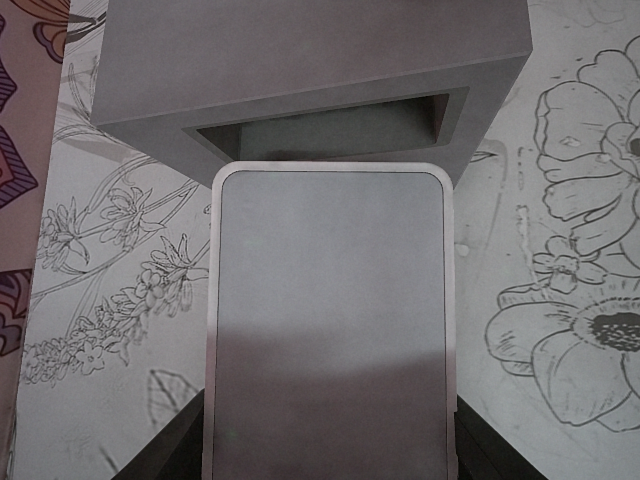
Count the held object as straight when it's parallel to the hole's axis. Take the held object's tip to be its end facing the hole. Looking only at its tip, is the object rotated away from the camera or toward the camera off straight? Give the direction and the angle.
Toward the camera, 5°

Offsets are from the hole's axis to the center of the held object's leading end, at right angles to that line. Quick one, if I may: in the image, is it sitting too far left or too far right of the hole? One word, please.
right

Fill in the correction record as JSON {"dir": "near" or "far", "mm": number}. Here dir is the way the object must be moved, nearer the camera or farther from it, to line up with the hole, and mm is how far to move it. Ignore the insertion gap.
{"dir": "near", "mm": 2.3}

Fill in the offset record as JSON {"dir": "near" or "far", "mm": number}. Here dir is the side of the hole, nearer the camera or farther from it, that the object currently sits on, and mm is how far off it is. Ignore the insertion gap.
{"dir": "far", "mm": 2.3}

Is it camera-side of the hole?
No.
